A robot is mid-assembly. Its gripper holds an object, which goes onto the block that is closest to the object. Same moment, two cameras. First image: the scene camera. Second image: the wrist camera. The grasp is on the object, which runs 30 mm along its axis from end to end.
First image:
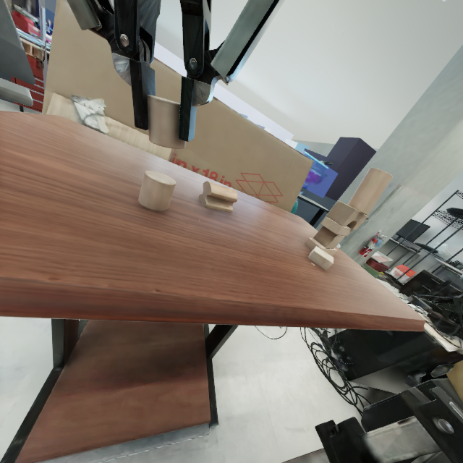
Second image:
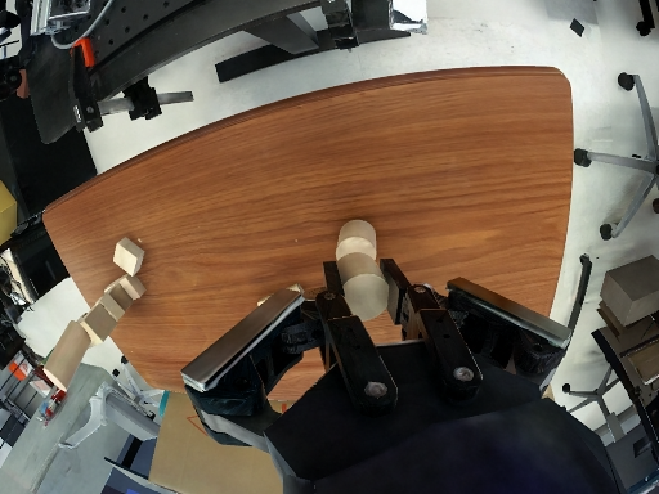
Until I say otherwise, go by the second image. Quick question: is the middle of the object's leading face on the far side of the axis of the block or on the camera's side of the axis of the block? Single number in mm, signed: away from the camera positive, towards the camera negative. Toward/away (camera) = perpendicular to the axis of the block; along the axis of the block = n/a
-5.3
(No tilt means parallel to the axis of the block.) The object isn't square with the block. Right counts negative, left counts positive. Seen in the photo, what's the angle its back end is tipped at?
-11.0°
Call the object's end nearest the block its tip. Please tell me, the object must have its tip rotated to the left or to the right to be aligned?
To the right.
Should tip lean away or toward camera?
toward
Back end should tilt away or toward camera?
away
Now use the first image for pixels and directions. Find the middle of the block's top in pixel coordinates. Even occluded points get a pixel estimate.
(161, 177)
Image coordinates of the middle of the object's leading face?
(167, 143)
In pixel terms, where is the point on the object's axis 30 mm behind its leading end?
(168, 100)
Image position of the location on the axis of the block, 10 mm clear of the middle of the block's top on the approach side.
(163, 167)
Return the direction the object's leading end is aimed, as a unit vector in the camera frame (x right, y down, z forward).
[-0.24, 0.78, 0.58]
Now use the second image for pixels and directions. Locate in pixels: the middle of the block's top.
(356, 255)
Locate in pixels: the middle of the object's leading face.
(354, 274)
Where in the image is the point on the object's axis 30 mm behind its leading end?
(364, 298)
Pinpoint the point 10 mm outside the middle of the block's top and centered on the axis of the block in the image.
(355, 262)
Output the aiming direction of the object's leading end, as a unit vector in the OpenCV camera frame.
[-0.09, -0.34, 0.93]
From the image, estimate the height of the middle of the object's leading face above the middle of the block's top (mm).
31.4 mm
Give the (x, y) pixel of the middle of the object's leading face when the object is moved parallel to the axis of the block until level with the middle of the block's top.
(356, 248)
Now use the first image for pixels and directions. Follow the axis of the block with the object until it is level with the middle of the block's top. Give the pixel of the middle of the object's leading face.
(159, 178)
